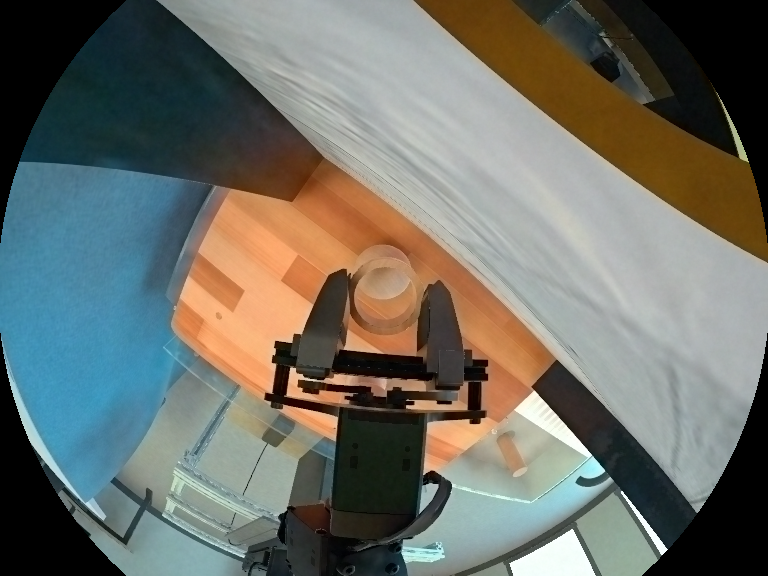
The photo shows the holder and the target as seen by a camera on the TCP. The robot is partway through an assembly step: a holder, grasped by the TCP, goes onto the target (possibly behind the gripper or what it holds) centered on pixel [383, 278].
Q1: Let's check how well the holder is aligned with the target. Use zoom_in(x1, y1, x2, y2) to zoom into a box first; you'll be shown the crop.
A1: zoom_in(330, 230, 460, 360)
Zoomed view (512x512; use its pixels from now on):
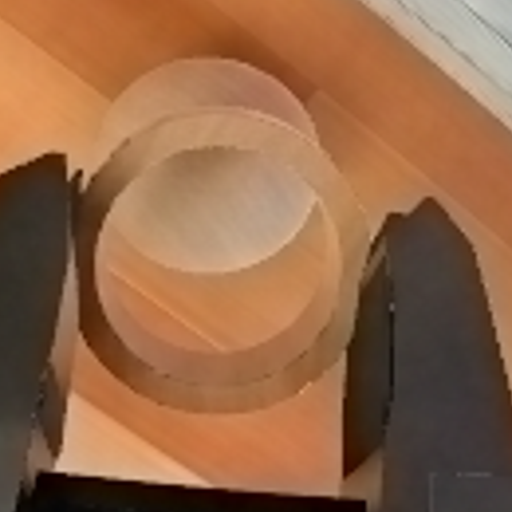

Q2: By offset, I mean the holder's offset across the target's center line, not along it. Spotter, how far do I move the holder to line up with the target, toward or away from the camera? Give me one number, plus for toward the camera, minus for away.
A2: +1 mm

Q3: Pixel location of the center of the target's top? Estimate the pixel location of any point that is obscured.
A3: (209, 191)

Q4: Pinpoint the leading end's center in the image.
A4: (216, 246)

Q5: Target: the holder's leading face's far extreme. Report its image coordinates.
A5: (235, 379)

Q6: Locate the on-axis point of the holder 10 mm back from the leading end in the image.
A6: (217, 260)

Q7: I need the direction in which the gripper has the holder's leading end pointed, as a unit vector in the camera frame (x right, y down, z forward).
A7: [-0.02, -0.18, 0.98]

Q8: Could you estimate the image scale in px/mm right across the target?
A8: 5.9

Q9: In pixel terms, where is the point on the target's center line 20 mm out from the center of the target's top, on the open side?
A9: (214, 226)

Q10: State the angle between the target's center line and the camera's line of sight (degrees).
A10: 15

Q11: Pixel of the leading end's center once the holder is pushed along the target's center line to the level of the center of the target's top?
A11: (209, 199)

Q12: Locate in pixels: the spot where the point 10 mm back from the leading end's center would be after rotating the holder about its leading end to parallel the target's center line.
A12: (219, 269)

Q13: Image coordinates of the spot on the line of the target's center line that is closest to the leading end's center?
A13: (216, 238)
